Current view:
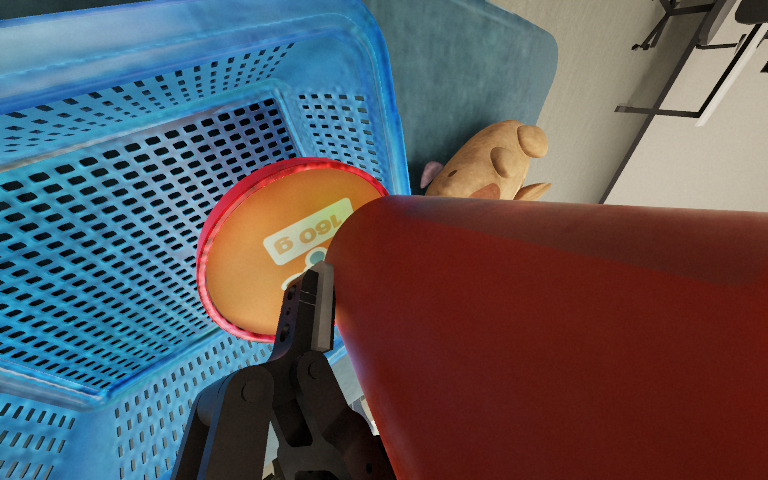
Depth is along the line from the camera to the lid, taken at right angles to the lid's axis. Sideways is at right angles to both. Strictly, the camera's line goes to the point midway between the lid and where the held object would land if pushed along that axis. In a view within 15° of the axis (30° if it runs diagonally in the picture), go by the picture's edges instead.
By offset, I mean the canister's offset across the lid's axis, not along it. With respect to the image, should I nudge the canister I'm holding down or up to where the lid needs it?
down
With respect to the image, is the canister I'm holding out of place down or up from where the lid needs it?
up
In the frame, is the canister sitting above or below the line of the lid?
Above
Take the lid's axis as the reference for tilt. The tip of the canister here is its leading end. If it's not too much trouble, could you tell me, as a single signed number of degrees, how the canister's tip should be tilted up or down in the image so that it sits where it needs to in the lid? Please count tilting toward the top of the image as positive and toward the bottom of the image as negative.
+2°
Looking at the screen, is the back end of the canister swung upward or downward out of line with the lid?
upward
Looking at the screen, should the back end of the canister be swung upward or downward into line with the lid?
downward
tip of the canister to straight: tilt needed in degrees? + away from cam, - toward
-13°
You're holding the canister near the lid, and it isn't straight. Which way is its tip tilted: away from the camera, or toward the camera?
away
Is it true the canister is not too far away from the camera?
No
